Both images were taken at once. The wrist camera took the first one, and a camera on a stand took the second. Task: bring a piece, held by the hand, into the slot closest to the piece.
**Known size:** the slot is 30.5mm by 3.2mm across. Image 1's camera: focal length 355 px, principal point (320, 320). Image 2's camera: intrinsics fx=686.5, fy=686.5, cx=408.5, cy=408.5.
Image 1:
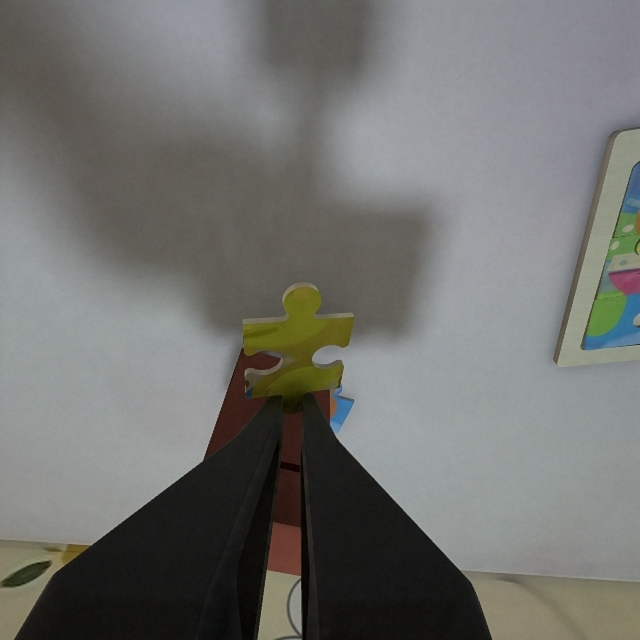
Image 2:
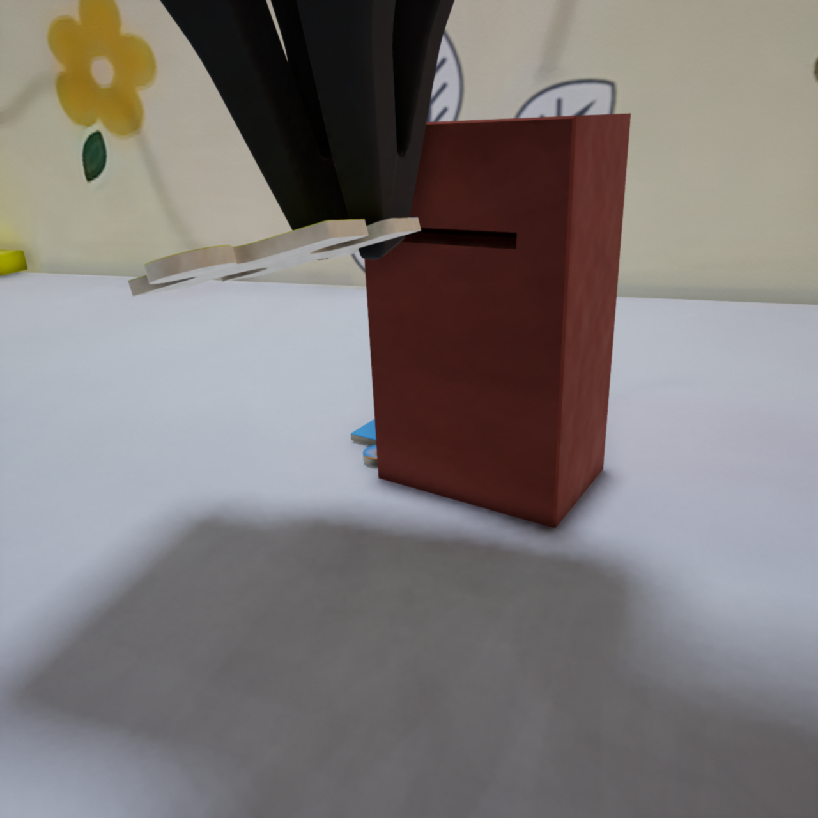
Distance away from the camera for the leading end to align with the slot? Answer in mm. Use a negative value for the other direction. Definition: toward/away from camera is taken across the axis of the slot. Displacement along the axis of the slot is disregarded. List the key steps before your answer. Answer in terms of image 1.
Image 1: leading end at (291, 411), slot at (274, 463)
Image 2: leading end at (362, 244), slot at (449, 237)
Let g be the gap along the axis, d the offset away from image 1's camera, and s the offset to the right in image 1
s ≈ -1.5 mm
In image 1 it looks 16.5 mm out along the axis: 0.6 g + 0.8 d + 0.01 s = 16.5
In image 2 it looks -2.9 mm across the axis (down is positive): 0.87 d - 0.49 s = -2.9
Solving: g = 33.1 mm, d = -4.2 mm
=> 4.2
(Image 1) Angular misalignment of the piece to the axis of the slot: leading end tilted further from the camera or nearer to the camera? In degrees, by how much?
9° further
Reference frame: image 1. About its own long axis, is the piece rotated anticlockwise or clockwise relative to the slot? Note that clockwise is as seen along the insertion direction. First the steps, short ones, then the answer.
Across its leading end, its midline runs from (281, 412) to (302, 410)
Matched to the slot, that would run from (281, 410) to (302, 412)
So it's rolled about 16° anticlockwise
=> Anticlockwise
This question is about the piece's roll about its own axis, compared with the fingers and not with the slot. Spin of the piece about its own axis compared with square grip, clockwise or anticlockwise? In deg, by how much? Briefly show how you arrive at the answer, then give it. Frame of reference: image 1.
Across its leading end, its midline runs from (281, 412) to (302, 410)
Square in the fingers, that would run from (281, 410) to (302, 412)
So it's rolled about 13° anticlockwise
=> 13° anticlockwise
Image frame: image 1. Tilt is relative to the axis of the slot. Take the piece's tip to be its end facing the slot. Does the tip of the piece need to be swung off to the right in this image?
No.
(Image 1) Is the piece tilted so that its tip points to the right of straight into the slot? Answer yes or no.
yes
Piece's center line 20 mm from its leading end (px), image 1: (295, 369)
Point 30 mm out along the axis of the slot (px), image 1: (296, 411)
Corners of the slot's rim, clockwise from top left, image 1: (236, 450), (312, 468), (311, 475), (234, 458)
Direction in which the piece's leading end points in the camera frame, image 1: [-0.10, 0.77, 0.63]
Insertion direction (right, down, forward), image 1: [-0.32, 0.80, 0.51]
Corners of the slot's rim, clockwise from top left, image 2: (389, 226), (516, 232), (516, 249), (390, 241)
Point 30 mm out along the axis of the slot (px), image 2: (364, 262)
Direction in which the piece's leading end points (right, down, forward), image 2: [0.35, -0.26, 0.90]
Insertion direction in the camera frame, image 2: [0.55, -0.34, 0.76]
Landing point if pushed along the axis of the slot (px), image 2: (459, 219)
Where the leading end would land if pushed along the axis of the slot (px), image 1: (267, 470)
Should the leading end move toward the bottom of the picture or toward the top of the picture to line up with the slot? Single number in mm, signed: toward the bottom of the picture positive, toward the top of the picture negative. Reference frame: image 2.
3.0
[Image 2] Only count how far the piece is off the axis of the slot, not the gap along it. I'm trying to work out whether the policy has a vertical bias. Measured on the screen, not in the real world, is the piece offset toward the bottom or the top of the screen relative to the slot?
Top
